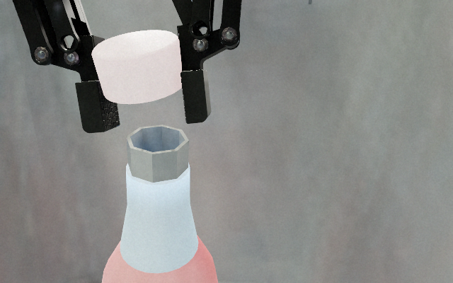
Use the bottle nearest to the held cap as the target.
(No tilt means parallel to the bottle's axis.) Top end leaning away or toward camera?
toward
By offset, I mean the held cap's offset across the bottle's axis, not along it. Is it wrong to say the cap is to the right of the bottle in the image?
Yes
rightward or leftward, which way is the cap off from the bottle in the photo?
leftward
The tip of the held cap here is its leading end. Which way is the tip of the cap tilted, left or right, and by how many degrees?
Right, 10.3 degrees
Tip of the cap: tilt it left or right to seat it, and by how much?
Left by 10.3°
